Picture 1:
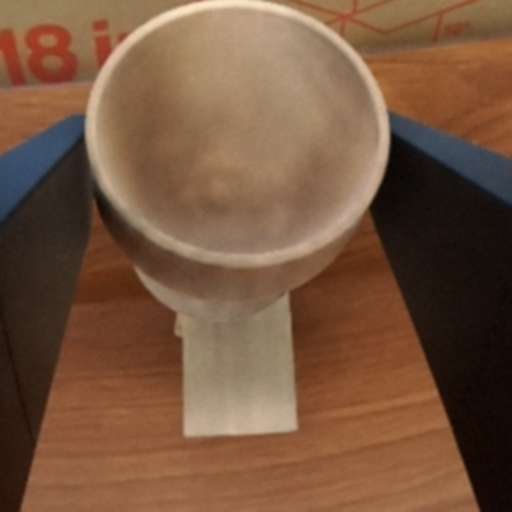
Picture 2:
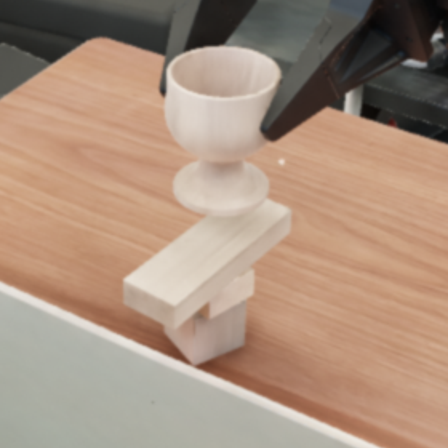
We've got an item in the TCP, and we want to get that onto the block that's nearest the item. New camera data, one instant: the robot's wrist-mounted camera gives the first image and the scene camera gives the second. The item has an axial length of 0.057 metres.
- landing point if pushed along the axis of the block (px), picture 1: [212, 271]
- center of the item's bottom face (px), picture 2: [221, 190]
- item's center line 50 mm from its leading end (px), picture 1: [235, 138]
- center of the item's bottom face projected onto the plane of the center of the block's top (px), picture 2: [219, 248]
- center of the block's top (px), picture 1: [235, 273]
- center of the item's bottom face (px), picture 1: [218, 234]

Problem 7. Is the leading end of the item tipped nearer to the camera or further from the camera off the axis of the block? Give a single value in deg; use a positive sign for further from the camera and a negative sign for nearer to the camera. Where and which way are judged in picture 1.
+1

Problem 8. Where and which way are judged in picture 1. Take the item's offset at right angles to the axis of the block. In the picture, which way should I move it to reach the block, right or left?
right

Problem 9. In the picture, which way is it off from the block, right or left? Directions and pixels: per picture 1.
left
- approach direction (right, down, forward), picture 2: [-0.01, 0.77, 0.64]
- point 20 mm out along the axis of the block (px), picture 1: [240, 252]
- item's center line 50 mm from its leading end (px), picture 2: [223, 87]
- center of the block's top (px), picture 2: [210, 242]
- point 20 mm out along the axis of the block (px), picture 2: [211, 206]

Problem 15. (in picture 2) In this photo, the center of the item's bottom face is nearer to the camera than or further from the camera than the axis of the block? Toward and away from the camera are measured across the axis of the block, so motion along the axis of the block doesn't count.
nearer
